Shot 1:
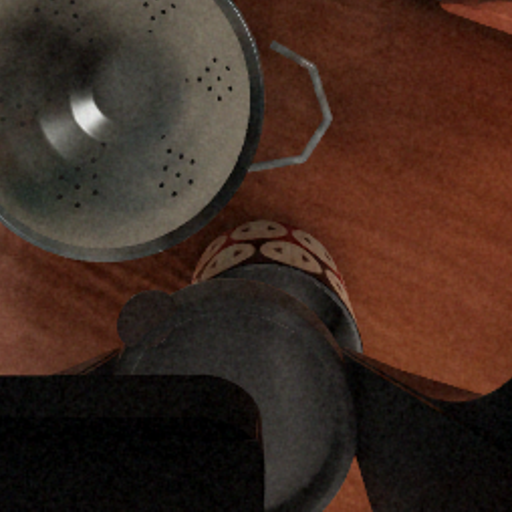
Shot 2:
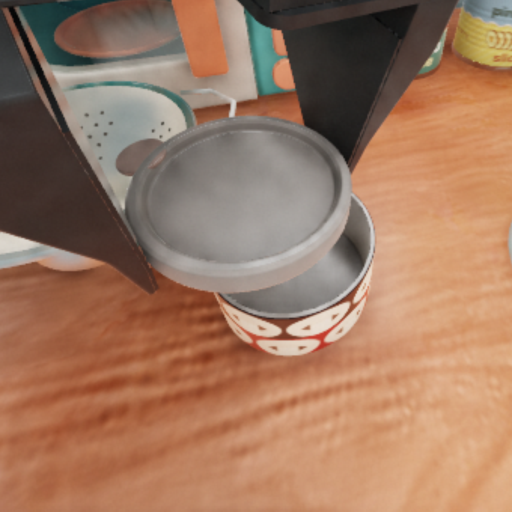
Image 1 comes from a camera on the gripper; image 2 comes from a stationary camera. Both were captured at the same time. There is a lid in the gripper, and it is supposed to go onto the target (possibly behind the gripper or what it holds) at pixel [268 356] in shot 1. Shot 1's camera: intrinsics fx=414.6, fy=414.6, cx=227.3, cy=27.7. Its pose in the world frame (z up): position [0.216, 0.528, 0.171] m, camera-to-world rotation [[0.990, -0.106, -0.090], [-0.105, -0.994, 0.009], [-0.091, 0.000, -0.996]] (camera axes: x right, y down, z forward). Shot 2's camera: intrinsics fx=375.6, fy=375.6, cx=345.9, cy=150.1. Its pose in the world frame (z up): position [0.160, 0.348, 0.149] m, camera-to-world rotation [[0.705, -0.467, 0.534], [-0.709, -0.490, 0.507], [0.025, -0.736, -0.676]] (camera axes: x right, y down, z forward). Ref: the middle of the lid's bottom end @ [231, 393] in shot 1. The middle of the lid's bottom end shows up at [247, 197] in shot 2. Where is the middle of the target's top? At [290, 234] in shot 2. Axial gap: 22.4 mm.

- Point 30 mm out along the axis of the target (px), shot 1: [269, 446]
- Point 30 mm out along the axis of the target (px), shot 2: [283, 178]
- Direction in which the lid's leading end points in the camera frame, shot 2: [-0.09, 0.76, 0.65]
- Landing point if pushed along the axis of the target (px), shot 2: [256, 237]
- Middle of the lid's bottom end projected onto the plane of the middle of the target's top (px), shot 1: [236, 335]
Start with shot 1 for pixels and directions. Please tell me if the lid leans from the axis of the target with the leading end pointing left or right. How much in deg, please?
4° left
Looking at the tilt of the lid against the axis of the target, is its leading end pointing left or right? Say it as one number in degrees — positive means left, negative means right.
4
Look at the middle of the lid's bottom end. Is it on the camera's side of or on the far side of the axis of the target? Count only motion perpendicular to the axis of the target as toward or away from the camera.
Camera's side
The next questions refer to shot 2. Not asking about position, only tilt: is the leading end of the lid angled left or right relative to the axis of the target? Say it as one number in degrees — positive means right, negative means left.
-4
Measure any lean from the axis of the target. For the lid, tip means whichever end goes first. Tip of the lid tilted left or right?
Left
